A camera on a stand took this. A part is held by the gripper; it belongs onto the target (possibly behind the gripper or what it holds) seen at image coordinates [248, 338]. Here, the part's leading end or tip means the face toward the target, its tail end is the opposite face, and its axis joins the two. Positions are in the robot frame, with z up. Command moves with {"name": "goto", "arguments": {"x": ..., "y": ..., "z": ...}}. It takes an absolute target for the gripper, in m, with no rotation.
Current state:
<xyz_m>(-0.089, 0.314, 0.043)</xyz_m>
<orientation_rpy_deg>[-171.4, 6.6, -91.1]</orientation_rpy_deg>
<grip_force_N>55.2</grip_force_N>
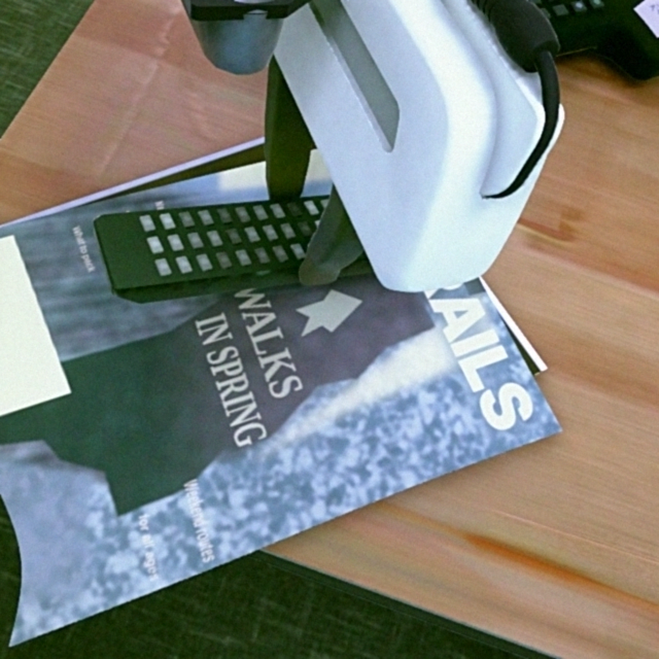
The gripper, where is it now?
(-0.089, 0.314, 0.043)

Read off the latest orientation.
[-171.4, 6.6, -91.1]

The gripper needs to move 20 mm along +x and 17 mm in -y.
{"name": "goto", "arguments": {"x": -0.069, "y": 0.297, "z": 0.043}}
